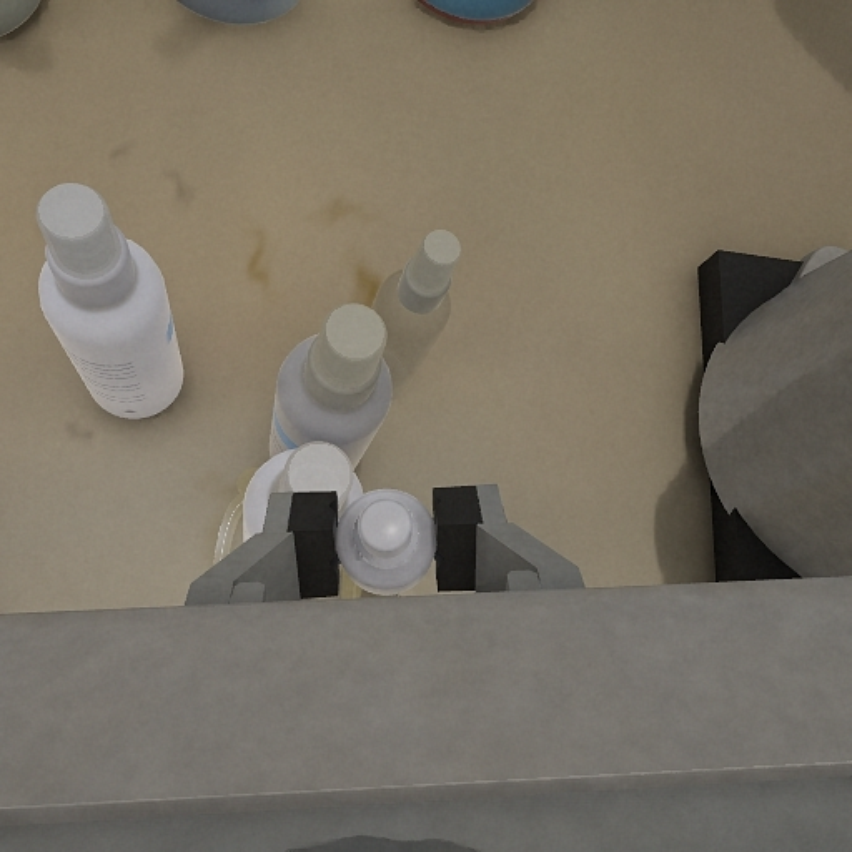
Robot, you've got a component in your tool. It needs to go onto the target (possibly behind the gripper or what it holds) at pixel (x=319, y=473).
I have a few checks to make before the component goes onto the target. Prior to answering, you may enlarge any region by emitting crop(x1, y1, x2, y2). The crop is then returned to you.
crop(190, 360, 560, 730)
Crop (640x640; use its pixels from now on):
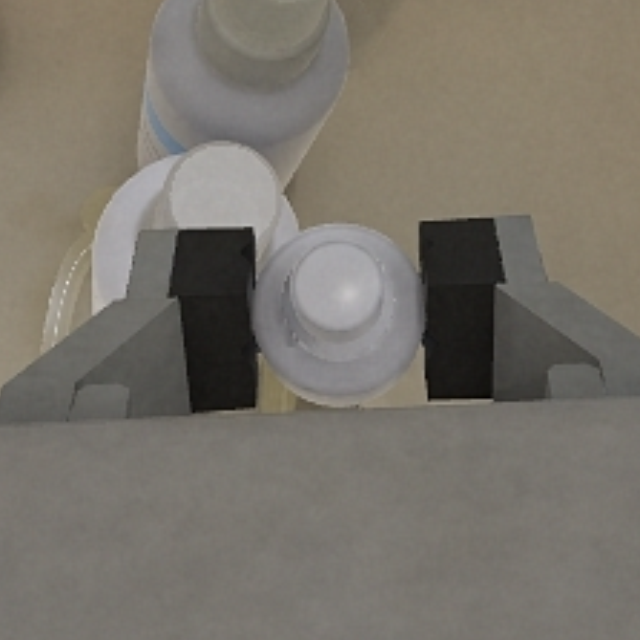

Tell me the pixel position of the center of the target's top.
(224, 197)

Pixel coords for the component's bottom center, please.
(340, 323)

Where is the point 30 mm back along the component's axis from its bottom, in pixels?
(337, 289)

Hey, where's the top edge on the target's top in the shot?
(226, 141)

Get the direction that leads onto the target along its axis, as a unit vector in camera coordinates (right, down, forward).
[-0.21, 0.26, 0.94]

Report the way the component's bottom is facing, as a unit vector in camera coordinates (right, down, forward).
[-0.04, 0.27, 0.96]

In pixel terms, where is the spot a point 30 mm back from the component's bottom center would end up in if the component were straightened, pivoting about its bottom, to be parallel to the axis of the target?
(383, 292)

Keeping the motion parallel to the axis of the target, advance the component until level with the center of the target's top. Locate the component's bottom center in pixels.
(326, 334)

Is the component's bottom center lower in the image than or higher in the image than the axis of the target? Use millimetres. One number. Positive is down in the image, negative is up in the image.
19.2

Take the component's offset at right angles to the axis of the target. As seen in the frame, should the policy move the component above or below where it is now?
Above

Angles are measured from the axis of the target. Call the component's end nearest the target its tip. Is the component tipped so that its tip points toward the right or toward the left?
Its tip points toward the right.

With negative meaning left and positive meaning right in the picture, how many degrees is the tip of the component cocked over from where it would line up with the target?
10°
